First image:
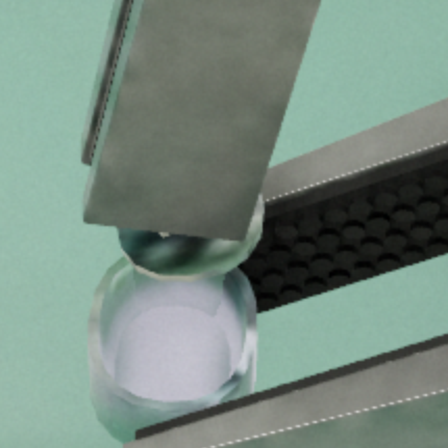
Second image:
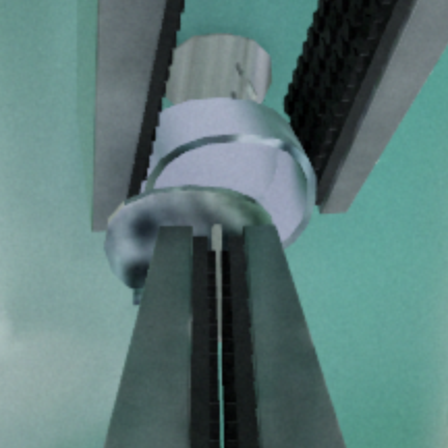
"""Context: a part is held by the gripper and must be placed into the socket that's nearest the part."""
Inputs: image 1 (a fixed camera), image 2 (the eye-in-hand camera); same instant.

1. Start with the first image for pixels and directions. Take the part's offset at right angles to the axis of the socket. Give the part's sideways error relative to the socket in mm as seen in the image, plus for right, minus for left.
+2.1 mm

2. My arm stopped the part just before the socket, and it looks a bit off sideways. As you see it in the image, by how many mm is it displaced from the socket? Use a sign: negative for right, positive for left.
-2.1 mm

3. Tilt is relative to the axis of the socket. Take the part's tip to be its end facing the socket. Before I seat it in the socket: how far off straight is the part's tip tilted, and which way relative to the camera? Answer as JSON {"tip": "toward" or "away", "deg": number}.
{"tip": "toward", "deg": 11}

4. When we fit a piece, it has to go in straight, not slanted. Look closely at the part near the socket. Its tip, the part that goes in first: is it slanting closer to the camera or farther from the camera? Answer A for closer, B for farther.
A

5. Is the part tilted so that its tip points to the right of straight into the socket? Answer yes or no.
yes

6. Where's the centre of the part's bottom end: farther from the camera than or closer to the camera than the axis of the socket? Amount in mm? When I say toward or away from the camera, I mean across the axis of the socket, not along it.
farther, 8.7 mm

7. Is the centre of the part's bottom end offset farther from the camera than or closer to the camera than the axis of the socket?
farther
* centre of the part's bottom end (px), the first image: (190, 217)
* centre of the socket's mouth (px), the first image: (173, 326)
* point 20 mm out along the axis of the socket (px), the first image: (174, 245)
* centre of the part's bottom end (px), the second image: (190, 241)
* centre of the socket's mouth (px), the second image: (230, 200)
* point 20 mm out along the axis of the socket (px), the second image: (260, 272)
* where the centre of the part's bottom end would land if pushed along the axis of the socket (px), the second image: (173, 192)
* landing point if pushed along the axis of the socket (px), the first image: (189, 273)

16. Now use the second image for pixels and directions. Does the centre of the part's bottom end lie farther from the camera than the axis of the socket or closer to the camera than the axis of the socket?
closer

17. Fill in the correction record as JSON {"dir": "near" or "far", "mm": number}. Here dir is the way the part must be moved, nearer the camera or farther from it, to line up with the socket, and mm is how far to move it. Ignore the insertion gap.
{"dir": "far", "mm": 5.0}

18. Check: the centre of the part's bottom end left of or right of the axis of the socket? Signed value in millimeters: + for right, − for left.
-7.5

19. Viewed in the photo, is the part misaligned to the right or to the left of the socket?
Left
